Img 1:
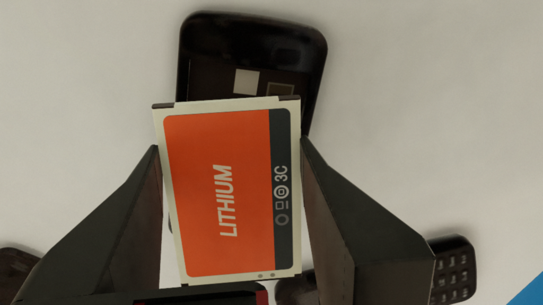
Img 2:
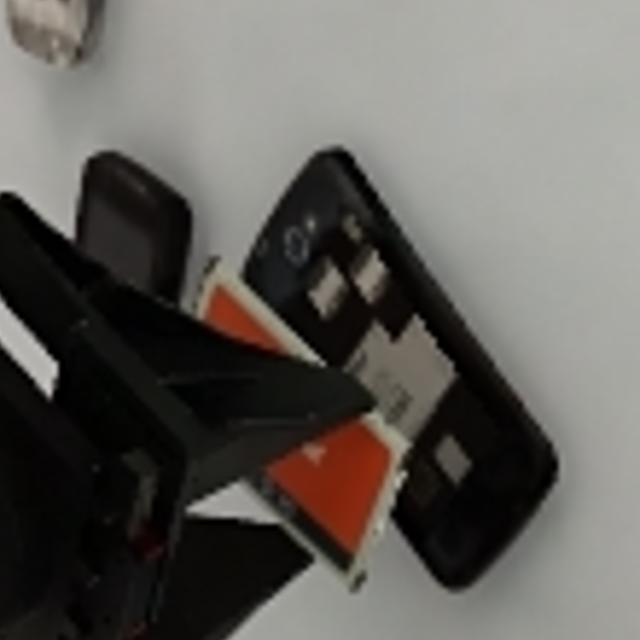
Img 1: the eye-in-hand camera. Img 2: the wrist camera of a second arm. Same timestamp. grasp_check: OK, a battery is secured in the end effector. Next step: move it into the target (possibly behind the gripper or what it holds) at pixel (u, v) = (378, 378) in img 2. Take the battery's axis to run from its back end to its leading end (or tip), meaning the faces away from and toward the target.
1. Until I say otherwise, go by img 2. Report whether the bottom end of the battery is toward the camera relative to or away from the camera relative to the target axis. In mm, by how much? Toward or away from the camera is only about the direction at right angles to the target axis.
Toward, 4 mm
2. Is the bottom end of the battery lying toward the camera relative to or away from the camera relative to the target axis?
Toward
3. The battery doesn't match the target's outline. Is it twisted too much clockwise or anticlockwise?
anticlockwise
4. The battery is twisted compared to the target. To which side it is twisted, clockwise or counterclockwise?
Counterclockwise
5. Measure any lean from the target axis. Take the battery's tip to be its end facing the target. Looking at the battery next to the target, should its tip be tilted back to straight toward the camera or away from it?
Its tip should be tilted back toward the camera.
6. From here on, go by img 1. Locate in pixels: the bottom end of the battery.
(235, 197)
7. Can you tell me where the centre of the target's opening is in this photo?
(240, 148)
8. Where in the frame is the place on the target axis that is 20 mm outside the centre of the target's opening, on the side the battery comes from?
(241, 170)
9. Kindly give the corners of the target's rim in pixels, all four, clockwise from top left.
(188, 58), (312, 74), (280, 220), (178, 212)
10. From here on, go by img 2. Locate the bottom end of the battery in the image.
(285, 423)
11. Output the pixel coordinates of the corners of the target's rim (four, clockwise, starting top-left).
(344, 204), (502, 433), (419, 547), (267, 327)
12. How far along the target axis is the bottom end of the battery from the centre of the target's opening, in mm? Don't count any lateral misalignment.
45 mm
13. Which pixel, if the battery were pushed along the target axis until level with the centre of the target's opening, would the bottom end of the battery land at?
(388, 378)
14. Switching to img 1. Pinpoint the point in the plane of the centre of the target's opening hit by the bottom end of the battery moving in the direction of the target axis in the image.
(234, 143)
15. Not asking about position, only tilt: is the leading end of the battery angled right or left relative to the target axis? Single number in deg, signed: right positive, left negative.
0
